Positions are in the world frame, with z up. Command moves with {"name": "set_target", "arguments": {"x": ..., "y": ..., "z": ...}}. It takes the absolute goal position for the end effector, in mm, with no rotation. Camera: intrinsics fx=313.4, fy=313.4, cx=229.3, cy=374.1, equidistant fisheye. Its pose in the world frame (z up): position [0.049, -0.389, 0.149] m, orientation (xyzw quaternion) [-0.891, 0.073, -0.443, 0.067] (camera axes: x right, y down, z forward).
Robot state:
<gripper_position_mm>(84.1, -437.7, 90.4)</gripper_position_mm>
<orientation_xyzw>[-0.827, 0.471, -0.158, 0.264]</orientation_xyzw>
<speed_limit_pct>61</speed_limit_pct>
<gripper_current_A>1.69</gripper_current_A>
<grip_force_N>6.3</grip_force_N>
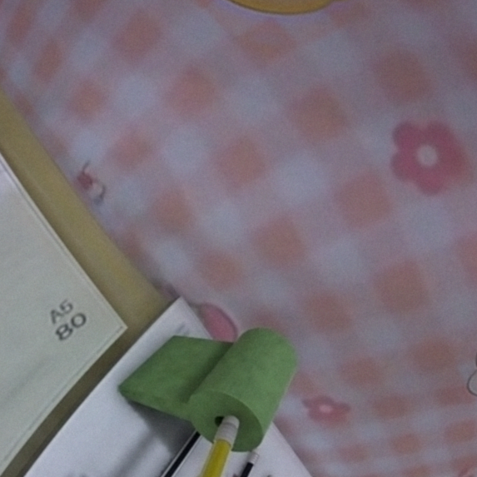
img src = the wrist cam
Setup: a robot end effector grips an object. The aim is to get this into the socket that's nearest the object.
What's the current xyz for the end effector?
(84.1, -437.7, 90.4)
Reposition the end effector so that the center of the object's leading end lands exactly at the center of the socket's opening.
{"name": "set_target", "arguments": {"x": 86.0, "y": -438.7, "z": 84.5}}
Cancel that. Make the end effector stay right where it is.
{"name": "set_target", "arguments": {"x": 84.1, "y": -437.7, "z": 90.4}}
